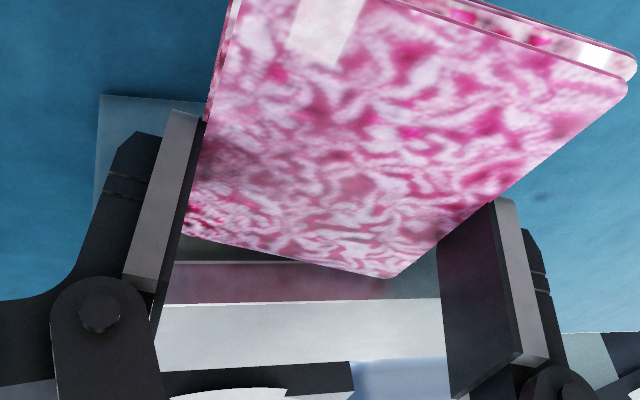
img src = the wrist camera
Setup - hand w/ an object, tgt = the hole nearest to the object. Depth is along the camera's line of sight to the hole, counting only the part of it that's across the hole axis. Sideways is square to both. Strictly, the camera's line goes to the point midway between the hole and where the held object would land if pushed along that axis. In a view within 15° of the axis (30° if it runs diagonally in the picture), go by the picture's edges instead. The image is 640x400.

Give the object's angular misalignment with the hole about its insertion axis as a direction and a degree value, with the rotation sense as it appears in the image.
clockwise 13 deg
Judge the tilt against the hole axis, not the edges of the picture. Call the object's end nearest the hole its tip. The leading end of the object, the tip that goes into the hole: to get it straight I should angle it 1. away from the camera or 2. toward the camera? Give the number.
2
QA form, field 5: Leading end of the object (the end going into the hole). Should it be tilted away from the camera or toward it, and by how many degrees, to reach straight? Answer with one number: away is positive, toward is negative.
-7°
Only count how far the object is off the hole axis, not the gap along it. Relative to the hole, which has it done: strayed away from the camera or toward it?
toward
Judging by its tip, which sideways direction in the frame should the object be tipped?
Right
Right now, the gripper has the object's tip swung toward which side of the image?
Left
